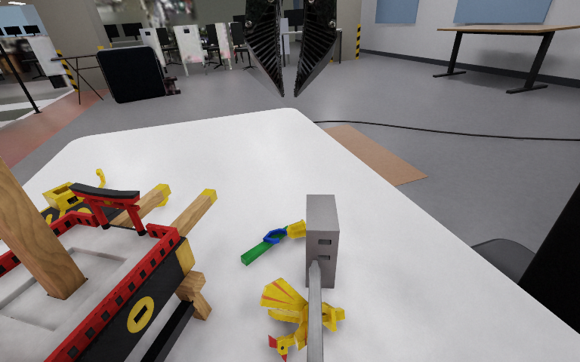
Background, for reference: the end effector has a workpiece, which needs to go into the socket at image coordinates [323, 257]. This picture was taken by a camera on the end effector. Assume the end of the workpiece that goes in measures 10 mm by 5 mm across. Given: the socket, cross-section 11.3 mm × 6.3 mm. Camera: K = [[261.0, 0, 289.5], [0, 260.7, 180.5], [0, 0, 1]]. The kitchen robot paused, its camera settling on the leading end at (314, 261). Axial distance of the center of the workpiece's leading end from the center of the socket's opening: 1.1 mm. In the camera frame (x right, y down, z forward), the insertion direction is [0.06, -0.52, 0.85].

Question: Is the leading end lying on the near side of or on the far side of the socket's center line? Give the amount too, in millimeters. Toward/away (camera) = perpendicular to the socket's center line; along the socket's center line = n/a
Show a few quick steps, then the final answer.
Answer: Leading end at (314, 261), socket at (323, 257)
Gap along the axis ≈ 1.1 mm
Pushed straight in, it lands at (314, 260)
Its miss has a component of 3.1 px to the far side
Scale that way ≈ 0.76 px/mm
Offset = 3.1 / 0.76 = 4.1 mm
=> Far side, 4.1 mm

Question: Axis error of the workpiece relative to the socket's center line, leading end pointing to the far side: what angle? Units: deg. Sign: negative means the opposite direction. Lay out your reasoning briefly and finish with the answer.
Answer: If it were straight, the workpiece would be seen about 49° from end-on
It's seen about 40° from end-on
Its rear end leans 49 - 40 = 9° to the near side, so its leading end points to the far side
=> 9

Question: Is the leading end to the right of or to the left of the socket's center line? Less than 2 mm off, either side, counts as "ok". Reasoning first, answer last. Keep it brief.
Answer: Leading end at (314, 261), socket at (323, 257)
Gap along the axis ≈ 1.1 mm
Pushed straight in, it lands at (314, 260)
Its miss has a component of 9.2 px left
Scale that way ≈ 1.11 px/mm
Offset = 9.2 / 1.11 = 8.3 mm
=> Left

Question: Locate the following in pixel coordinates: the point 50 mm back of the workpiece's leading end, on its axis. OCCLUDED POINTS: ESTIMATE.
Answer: (315, 307)

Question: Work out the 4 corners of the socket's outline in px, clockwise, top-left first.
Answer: (317, 255), (330, 255), (329, 260), (317, 259)

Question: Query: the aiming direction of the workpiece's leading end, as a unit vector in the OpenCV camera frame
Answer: [0.08, -0.38, 0.92]

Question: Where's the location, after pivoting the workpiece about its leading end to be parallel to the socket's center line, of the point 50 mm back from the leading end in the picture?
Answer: (316, 314)

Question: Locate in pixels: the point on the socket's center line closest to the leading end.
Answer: (323, 258)
